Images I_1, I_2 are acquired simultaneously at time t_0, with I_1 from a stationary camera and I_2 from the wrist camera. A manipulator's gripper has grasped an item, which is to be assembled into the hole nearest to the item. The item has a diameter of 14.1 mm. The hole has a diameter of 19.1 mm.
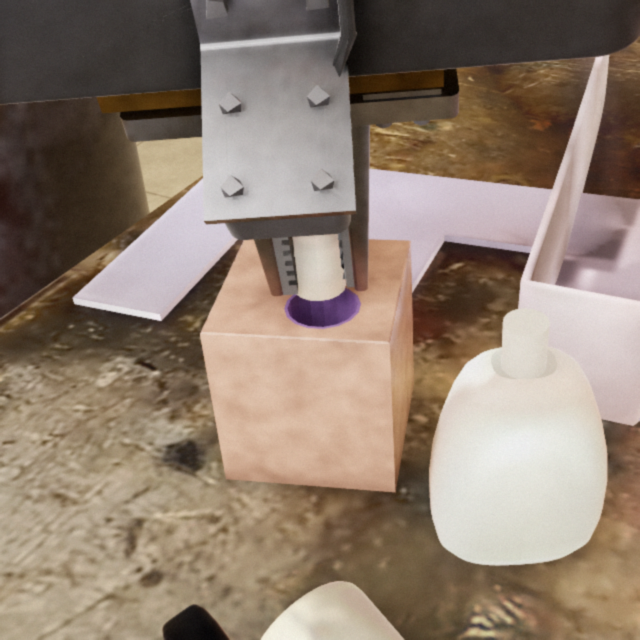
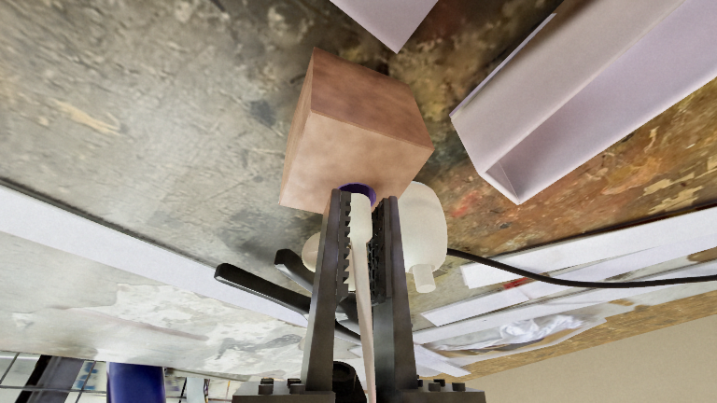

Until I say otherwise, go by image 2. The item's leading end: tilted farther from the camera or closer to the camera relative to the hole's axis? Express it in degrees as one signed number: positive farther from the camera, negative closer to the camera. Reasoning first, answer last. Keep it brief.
If it were straight, the item would be seen about 48° from end-on
It's seen about 47° from end-on
Its back end leans 48 - 47 = 1° closer to the camera, so its leading end points farther from the camera
So: 1

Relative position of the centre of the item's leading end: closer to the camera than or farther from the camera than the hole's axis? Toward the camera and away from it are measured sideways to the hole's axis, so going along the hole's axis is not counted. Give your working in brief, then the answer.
Image 2: leading end at [354, 204], hole at [353, 198]
Image 1: leading end at [319, 286], hole at [322, 306]
Let g be the gap along the axis, d the offset away from image 2's camera, and s the offset to the right in image 2
s ≈ 0.1 mm
In image 2 it looks 2.5 mm out along the axis: 0.73 g + 0.68 d = 2.5
In image 1 it looks 5.4 mm out along the axis: 0.82 g - 0.56 d + 0.13 s = 5.4
Solving: g = 5.2 mm, d = -1.9 mm
So: Closer

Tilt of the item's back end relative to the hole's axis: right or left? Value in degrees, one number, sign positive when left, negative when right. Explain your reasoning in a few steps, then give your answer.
Leading end at [354, 204]
50 mm back along its center line: [364, 315]
If it were straight, that would be at [364, 316]
The difference has a component of 0.0 px right
At about 3.04 px/mm, that's 0.0 / 3.04 = 0.0 mm
Its back end leans asin(0.0 / 50) = 0° that way
So: 0
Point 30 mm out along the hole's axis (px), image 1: [314, 211]
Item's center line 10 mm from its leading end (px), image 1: [316, 255]
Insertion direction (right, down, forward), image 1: [0.07, 0.81, 0.58]
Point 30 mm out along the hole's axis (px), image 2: [358, 254]
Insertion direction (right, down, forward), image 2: [-0.08, -0.73, 0.68]
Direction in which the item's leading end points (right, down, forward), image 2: [-0.08, -0.72, 0.68]
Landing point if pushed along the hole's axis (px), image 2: [353, 195]
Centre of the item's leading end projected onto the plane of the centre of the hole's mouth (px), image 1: [321, 302]
